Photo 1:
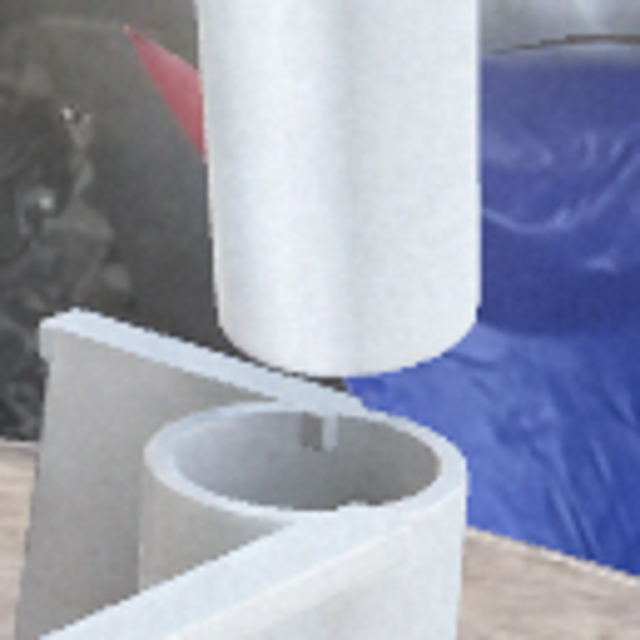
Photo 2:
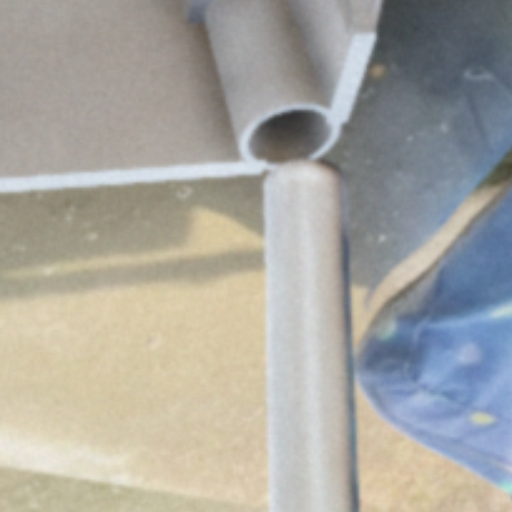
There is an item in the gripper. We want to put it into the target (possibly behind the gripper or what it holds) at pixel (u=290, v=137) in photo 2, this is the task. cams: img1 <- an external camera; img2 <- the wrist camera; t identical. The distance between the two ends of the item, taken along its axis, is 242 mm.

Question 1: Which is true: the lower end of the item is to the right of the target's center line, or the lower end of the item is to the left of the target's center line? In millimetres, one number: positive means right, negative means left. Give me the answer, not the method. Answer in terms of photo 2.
0.5

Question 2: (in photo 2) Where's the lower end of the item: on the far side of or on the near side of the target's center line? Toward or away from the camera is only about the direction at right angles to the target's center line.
Far side

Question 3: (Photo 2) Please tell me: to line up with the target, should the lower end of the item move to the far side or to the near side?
Near side

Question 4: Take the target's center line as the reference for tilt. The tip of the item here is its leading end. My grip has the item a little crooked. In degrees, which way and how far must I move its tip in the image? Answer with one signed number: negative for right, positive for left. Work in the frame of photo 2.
12°
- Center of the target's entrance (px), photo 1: [306, 457]
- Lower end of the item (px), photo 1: [347, 311]
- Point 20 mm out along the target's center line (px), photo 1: [323, 99]
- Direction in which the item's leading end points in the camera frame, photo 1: [0.03, 0.74, 0.67]
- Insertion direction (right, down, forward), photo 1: [-0.05, 0.85, 0.52]
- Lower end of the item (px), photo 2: [305, 181]
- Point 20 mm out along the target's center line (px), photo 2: [315, 230]
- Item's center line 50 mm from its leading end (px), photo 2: [312, 437]
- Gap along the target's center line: 8.6 mm
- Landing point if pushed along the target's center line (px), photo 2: [294, 142]
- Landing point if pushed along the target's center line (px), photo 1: [339, 459]

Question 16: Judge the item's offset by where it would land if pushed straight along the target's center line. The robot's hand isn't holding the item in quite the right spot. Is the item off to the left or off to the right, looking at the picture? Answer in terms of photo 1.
It's off to the right.
